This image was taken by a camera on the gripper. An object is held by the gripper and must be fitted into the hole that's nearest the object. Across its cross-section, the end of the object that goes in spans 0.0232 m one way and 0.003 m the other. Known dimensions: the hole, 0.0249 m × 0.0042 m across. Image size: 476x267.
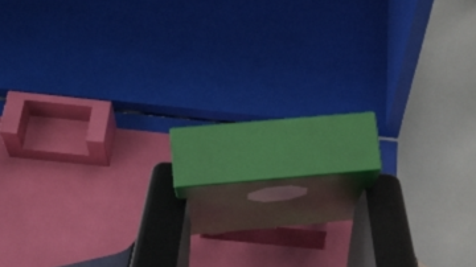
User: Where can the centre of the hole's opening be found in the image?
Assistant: (264, 234)

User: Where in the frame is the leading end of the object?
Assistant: (267, 226)

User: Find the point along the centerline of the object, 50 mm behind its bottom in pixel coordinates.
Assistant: (275, 156)

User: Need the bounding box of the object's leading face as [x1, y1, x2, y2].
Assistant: [211, 216, 321, 236]

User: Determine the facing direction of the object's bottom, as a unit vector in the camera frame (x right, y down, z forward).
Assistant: [-0.09, 0.22, 0.97]

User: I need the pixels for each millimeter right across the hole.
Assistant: 5.1

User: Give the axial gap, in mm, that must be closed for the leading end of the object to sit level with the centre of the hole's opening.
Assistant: 0.5 mm

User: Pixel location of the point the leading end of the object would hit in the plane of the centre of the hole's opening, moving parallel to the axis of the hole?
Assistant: (266, 227)

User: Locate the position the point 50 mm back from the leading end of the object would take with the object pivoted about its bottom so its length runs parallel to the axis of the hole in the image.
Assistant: (280, 90)

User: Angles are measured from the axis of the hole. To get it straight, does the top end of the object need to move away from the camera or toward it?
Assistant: Away

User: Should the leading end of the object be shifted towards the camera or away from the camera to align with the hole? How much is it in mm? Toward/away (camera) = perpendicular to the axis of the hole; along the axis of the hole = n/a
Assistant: towards, 1.6 mm

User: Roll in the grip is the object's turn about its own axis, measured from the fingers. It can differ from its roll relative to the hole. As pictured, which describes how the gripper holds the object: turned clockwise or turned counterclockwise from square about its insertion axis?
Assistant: It's held turned counterclockwise from square.

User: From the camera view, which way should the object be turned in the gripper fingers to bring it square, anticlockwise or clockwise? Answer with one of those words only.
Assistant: clockwise

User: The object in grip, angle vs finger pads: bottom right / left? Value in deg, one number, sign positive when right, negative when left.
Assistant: +1

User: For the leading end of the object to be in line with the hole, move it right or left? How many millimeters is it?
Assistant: left, 0.4 mm

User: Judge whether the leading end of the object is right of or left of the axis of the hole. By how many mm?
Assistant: right, 0.4 mm

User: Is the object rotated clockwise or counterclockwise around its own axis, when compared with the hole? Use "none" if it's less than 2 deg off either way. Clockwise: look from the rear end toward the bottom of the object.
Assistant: counterclockwise
